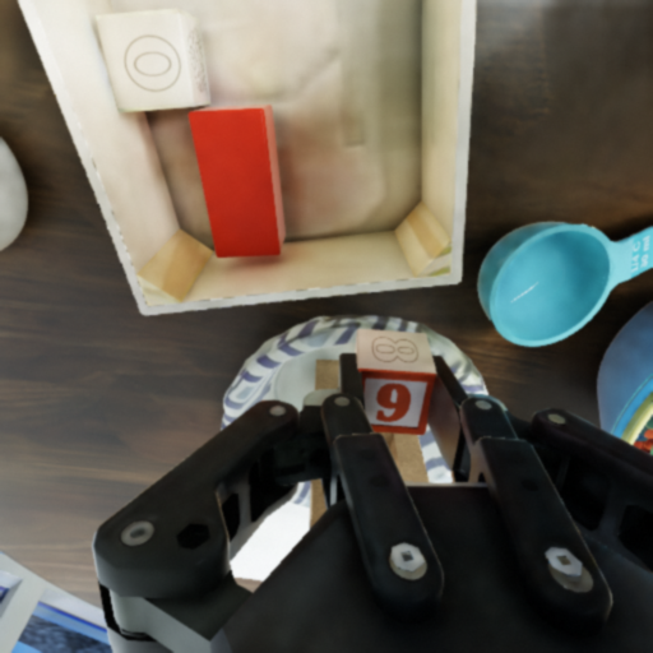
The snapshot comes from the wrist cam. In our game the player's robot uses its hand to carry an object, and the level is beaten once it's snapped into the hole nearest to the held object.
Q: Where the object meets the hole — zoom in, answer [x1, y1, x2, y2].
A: [280, 320, 510, 550]
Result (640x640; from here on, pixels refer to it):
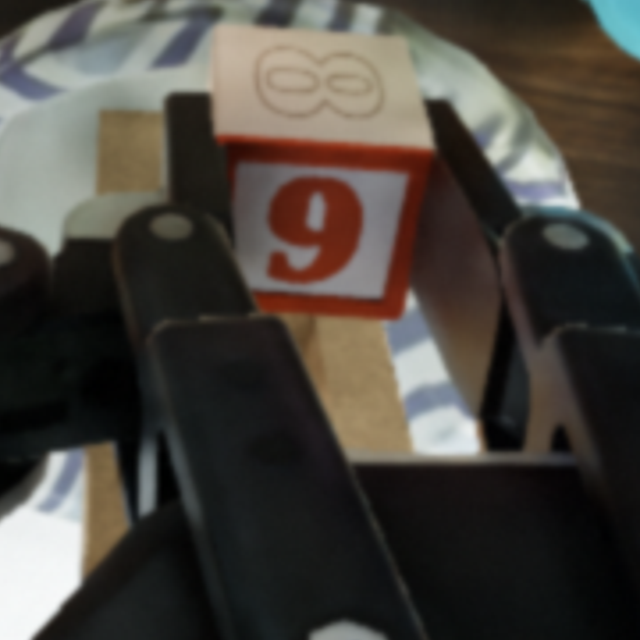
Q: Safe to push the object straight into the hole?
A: No. Roll the object 3° counterclockwise, as seen from its rear end. Shift the object 5.1 mm left and 2.3 mm farther from the camera. Then guide it straight in.
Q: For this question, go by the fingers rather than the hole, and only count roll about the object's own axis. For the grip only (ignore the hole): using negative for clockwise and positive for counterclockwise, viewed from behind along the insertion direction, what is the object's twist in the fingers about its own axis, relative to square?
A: -3°
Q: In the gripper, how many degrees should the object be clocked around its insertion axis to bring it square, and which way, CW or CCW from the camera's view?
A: 3° CCW
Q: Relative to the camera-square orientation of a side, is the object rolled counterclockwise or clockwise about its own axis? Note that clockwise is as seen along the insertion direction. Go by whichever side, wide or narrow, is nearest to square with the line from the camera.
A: Counterclockwise
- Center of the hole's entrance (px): (238, 378)
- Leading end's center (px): (293, 243)
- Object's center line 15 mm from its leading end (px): (305, 163)
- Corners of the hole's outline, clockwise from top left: (146, 307), (314, 314), (341, 458), (149, 451)
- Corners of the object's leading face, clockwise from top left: (197, 175), (376, 188), (403, 322), (197, 307)
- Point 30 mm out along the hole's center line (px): (258, 241)
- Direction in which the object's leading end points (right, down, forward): [-0.04, 0.86, 0.51]
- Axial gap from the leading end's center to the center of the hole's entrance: 32.8 mm
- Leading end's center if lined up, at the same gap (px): (260, 227)
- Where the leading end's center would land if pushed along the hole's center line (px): (266, 395)
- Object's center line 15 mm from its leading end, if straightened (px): (306, 164)
